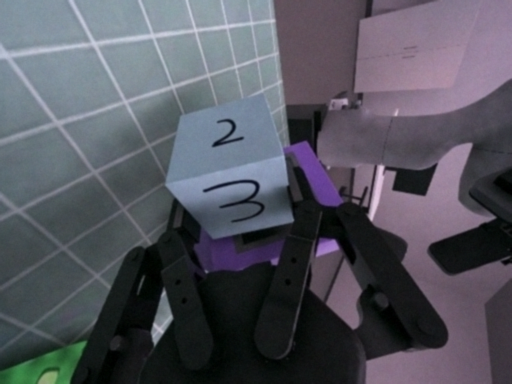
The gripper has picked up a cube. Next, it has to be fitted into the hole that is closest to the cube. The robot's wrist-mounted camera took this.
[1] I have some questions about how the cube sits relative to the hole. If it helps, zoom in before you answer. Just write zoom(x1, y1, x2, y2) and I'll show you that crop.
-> zoom(130, 40, 380, 290)
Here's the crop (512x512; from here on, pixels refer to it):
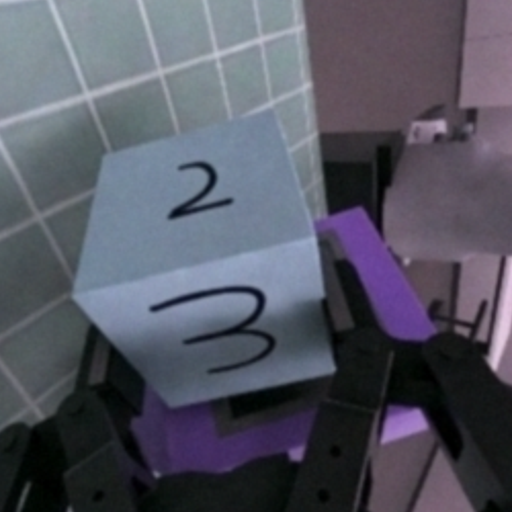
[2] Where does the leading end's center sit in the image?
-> x=242, y=319
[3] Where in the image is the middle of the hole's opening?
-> x=283, y=320
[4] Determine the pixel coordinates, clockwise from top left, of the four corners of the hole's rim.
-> x=196, y=281, x=327, y=238, x=392, y=368, x=227, y=421
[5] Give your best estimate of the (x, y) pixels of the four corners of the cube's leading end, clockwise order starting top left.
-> x=172, y=278, x=301, y=247, x=335, y=373, x=169, y=409
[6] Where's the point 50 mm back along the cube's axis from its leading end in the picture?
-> x=206, y=233
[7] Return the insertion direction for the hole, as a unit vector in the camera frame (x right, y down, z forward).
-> [0.18, 0.53, 0.83]
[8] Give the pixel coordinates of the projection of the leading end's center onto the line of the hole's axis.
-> x=281, y=312
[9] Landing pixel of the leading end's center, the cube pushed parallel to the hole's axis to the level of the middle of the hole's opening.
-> x=245, y=326
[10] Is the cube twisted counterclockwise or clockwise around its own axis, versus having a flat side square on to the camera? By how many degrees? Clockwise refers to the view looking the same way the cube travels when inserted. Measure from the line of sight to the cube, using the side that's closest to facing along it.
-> clockwise, 12°
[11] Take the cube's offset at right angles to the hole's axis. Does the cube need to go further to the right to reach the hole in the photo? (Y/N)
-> Y
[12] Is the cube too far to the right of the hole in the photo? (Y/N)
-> N
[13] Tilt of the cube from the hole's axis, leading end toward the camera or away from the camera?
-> toward
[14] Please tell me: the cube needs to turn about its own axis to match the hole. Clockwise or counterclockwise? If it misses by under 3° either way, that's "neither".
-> counterclockwise
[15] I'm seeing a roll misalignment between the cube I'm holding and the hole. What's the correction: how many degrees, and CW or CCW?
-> 7° CCW
